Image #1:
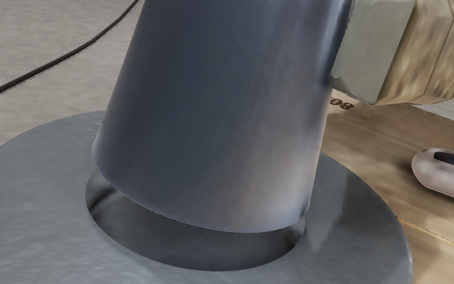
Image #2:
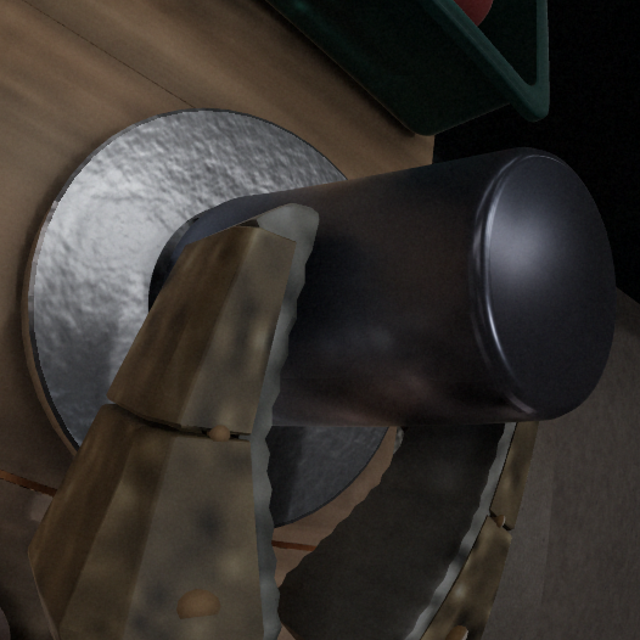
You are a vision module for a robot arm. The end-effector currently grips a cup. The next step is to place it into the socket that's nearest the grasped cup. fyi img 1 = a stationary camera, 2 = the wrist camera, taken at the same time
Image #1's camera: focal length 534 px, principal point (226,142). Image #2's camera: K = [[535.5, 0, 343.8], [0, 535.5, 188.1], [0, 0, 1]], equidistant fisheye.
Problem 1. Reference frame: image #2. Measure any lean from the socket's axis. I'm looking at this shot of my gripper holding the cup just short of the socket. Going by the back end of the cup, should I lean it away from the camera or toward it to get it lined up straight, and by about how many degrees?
Away from the camera, 5°

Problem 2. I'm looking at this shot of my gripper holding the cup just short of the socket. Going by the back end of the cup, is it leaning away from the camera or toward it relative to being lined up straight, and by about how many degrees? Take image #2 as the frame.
Toward the camera, 5°
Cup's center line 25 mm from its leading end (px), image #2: (315,306)
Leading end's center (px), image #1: (203,170)
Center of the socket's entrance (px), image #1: (197,197)
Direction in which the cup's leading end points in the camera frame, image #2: [-0.60, 0.22, 0.77]
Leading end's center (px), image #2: (272,309)
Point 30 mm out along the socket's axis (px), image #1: (211,119)
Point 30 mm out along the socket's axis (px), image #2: (308,300)
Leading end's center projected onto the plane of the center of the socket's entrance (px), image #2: (254,313)
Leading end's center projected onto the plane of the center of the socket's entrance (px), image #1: (198,196)
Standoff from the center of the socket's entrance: 10.9 mm
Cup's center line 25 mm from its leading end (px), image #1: (222,102)
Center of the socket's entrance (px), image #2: (254,313)

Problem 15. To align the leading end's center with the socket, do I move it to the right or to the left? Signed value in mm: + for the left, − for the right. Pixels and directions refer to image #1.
+0.2
